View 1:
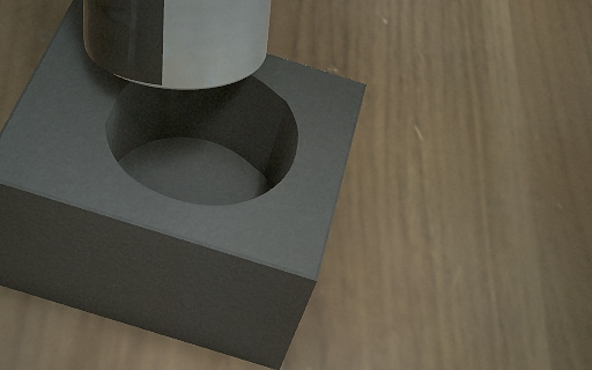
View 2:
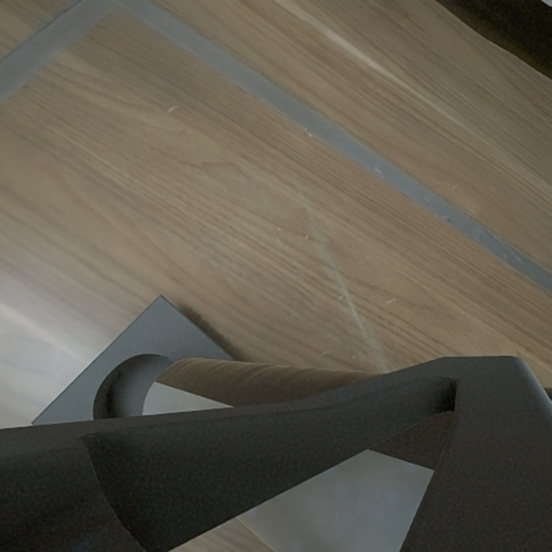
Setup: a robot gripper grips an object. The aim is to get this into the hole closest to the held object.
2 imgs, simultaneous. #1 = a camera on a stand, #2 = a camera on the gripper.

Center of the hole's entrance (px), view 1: [204, 129]
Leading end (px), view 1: [176, 49]
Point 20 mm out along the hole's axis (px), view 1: [216, 75]
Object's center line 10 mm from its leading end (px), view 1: [177, 13]
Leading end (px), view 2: [189, 405]
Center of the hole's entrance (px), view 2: [145, 404]
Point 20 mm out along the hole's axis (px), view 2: [140, 409]
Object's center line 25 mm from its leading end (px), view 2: [209, 413]
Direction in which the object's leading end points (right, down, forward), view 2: [-0.55, 0.16, 0.82]
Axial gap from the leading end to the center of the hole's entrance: 7.0 mm
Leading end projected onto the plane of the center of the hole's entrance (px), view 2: [189, 404]
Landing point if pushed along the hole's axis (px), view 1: [173, 67]

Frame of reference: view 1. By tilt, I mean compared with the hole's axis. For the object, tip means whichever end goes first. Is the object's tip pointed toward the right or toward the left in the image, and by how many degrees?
Toward the right, 7°

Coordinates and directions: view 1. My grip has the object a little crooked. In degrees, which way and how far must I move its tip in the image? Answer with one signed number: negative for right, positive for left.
7°

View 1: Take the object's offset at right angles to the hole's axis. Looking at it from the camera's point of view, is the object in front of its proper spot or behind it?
behind

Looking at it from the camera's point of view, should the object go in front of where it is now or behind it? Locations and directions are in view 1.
front

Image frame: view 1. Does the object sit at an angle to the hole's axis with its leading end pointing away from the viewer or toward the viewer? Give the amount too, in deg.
18° toward

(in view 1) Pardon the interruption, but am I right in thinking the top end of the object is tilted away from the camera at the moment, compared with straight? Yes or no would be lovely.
Yes
